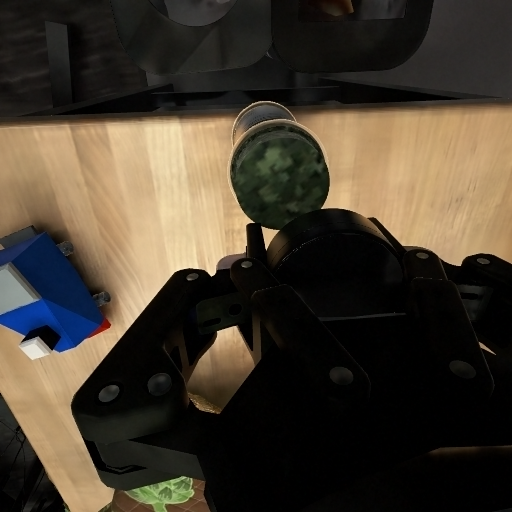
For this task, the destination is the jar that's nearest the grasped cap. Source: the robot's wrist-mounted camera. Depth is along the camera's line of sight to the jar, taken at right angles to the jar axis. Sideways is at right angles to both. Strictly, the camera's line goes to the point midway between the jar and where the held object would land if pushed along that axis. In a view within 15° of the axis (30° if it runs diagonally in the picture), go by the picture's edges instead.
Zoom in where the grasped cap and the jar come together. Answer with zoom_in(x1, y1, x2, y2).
zoom_in(150, 80, 450, 380)
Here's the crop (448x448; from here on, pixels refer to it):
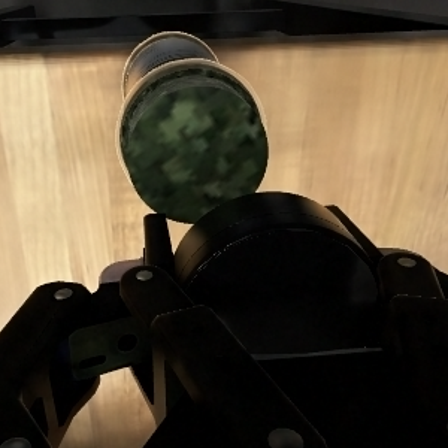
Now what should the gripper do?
Move the grasped cap 4.1 mm left and 28.1 mm towards the camera. Then guide it straight on.
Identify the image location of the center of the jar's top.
(198, 159)
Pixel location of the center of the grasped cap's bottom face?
(260, 277)
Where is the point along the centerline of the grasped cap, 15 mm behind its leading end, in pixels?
(273, 309)
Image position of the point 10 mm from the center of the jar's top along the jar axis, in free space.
(202, 170)
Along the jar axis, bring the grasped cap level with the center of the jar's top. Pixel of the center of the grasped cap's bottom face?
(242, 233)
